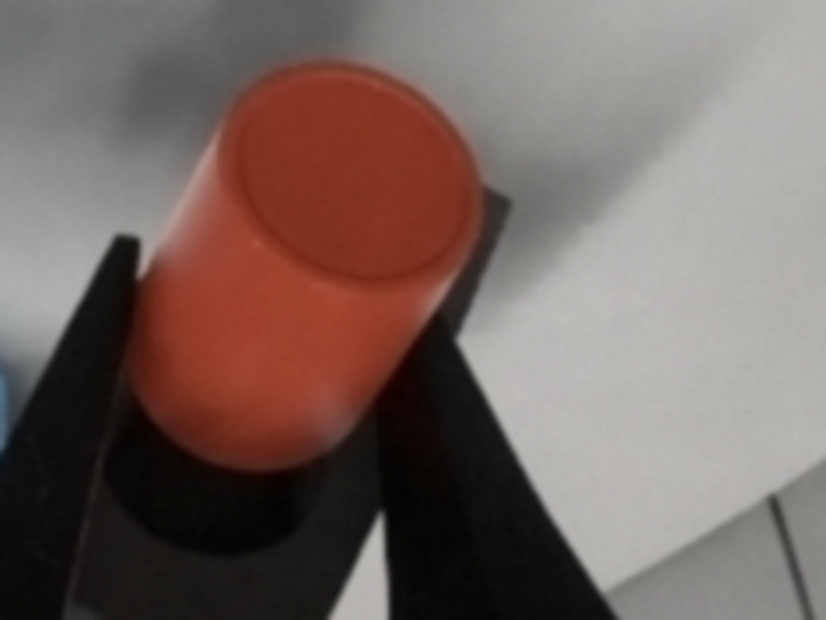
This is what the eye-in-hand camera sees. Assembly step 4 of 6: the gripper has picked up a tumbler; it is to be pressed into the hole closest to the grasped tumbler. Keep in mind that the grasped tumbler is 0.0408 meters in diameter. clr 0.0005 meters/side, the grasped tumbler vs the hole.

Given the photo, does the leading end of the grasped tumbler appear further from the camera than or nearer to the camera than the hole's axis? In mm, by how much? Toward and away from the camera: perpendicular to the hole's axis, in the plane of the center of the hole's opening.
4.8 mm further

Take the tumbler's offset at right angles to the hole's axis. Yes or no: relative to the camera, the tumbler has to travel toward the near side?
Yes

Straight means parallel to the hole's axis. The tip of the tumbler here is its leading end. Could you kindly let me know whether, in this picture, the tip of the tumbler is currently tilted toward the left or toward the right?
The tip is tilted toward the left.

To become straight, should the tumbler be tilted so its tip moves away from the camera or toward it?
It should be tilted so its tip moves toward the camera.

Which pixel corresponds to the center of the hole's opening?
(214, 448)

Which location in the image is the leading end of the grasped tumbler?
(252, 346)

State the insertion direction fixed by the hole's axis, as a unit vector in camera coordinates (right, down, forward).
[-0.26, 0.68, 0.68]

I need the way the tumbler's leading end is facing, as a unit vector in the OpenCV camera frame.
[-0.27, 0.52, 0.81]

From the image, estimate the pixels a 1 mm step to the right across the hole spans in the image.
5.6

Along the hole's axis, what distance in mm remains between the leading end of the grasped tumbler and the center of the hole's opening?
27.1 mm

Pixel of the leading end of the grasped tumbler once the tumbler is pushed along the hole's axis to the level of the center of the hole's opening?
(221, 426)

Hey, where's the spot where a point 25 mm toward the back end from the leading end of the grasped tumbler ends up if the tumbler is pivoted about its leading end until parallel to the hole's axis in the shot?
(290, 248)
